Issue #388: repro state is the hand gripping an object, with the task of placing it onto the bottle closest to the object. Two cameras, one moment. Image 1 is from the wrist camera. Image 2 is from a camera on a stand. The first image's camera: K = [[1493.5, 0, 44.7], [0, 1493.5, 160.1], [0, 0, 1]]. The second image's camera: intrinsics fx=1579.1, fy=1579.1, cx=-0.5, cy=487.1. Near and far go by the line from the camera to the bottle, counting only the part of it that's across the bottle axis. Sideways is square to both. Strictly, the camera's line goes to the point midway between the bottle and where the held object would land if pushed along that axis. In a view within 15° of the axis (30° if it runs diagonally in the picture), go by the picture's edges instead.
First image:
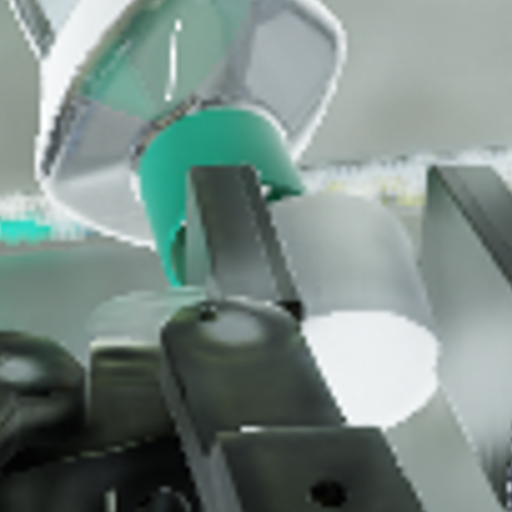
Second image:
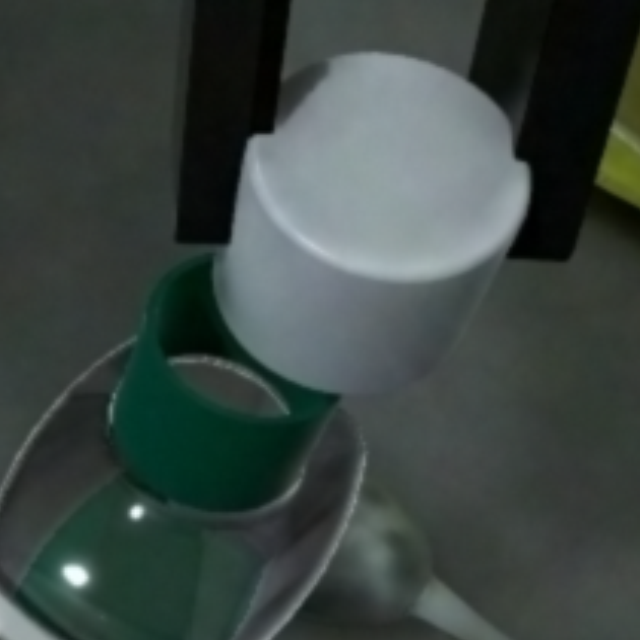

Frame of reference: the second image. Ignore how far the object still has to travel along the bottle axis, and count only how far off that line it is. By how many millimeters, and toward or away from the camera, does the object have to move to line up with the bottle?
4.3 mm toward the camera.
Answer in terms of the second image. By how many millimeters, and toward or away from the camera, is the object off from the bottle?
4.3 mm away from the camera.
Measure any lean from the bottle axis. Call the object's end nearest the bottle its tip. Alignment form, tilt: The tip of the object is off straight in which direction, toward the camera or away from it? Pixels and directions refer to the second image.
The tip is off straight by 7.2° away from the camera.
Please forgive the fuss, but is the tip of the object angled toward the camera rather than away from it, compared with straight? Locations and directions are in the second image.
No
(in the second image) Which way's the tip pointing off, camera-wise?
Away from the camera.
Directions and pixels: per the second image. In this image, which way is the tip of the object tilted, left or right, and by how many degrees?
Right, 3.2 degrees
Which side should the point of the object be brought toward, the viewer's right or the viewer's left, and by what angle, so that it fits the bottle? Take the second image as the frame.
The viewer's left, 3.2°
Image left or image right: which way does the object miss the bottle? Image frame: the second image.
Image right
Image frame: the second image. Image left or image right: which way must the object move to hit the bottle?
Image left
